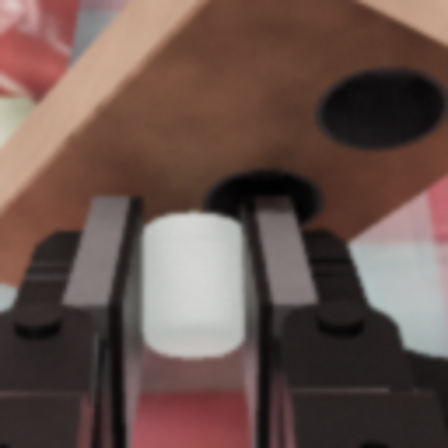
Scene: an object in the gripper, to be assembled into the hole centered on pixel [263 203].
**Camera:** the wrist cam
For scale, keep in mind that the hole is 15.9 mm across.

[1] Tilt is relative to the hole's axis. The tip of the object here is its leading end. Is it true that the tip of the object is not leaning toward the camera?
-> No
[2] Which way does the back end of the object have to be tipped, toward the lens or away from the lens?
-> Toward the lens
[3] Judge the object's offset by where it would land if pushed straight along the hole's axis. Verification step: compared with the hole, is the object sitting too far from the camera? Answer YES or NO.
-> NO
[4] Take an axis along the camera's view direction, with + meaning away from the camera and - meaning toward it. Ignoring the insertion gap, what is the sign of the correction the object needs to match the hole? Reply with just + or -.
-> +
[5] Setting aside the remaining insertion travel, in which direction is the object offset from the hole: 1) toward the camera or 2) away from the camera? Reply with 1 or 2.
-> 1
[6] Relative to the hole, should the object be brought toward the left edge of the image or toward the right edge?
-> It should be brought toward the right edge.
